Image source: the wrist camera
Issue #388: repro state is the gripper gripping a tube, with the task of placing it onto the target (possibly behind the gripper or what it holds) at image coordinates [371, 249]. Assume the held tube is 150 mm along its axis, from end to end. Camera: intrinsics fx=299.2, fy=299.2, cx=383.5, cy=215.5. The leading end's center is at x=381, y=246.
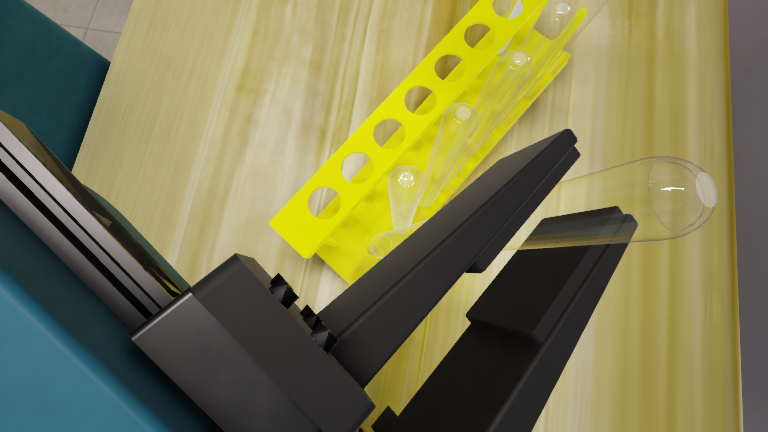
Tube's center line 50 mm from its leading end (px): x=418, y=239
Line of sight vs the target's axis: 6 degrees
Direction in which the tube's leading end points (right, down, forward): [-0.35, 0.15, 0.92]

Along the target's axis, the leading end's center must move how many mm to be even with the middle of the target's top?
Can't tell exactly when looking along the axis: about 0 to 19 mm. A side view would settle it.
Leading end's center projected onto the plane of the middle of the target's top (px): x=381, y=246

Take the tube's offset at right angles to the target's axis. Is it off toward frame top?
Yes

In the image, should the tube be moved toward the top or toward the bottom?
Bottom
